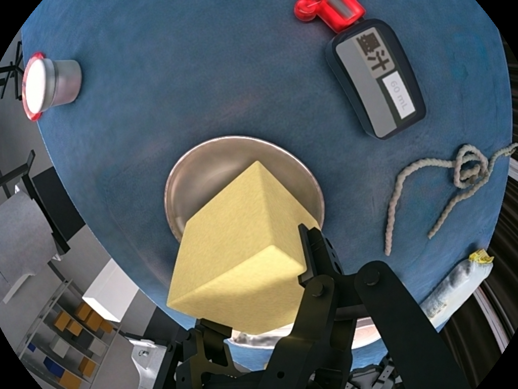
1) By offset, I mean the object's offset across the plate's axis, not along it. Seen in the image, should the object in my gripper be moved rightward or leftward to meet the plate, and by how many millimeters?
Leftward, 10.3 mm
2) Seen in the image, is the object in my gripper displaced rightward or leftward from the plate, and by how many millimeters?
Rightward, 10.3 mm
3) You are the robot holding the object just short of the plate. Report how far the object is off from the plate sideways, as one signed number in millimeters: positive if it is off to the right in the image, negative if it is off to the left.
+10.3 mm
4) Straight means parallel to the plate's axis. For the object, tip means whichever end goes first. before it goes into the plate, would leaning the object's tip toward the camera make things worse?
yes
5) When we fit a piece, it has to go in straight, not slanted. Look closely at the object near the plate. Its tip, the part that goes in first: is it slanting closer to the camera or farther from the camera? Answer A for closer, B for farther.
A
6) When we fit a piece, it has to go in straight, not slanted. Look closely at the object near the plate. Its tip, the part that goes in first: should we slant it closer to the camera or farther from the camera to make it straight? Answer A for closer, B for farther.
B
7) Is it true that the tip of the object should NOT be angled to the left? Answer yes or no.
yes
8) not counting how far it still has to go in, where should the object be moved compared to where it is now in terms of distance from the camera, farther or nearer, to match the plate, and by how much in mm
farther, 11.2 mm
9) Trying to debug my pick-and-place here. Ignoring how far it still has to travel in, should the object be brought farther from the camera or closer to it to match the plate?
Farther
